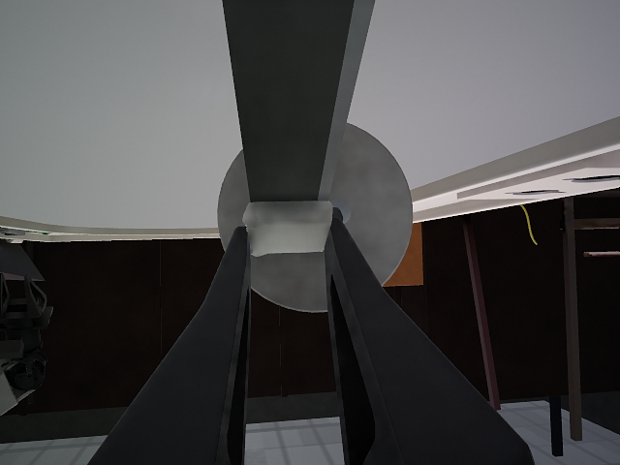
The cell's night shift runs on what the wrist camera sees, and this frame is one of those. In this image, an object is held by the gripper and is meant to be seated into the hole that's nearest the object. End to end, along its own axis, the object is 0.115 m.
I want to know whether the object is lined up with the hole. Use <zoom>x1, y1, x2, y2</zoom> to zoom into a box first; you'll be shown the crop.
<zoom>140, 10, 520, 390</zoom>
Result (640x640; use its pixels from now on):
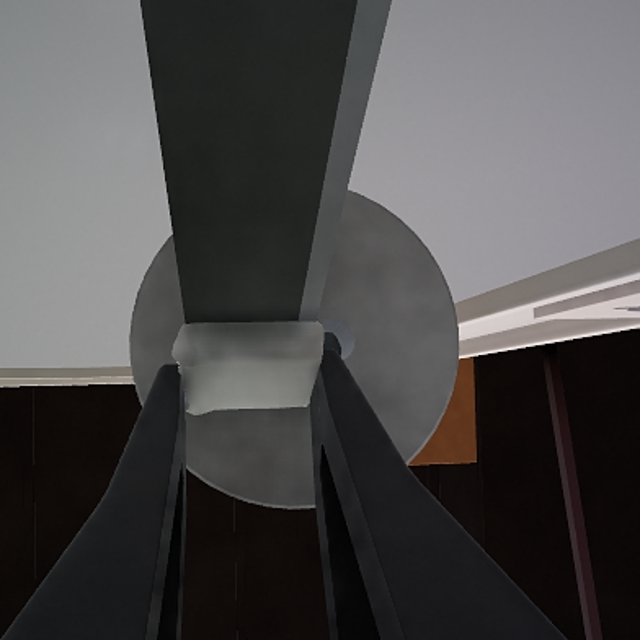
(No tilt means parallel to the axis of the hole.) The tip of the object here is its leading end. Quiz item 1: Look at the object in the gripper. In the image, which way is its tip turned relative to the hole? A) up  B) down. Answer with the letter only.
B
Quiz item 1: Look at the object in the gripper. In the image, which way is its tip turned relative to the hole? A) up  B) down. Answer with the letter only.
B
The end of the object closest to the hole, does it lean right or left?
It leans left.
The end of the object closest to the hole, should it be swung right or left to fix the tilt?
It should be swung right.
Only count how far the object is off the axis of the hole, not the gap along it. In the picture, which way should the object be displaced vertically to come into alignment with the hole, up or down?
Up
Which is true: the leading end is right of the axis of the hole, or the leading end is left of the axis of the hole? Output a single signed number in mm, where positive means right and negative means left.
-9
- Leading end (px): [248, 397]
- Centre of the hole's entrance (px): [295, 343]
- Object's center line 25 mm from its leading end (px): [252, 346]
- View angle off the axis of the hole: 5°
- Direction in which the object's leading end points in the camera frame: [-0.06, 0.32, 0.94]
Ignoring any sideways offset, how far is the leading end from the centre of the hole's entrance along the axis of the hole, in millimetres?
Unclear when looking along the axis: probably 24 to 43 mm. A side view would help.
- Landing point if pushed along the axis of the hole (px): [251, 400]
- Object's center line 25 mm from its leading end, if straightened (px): [246, 394]
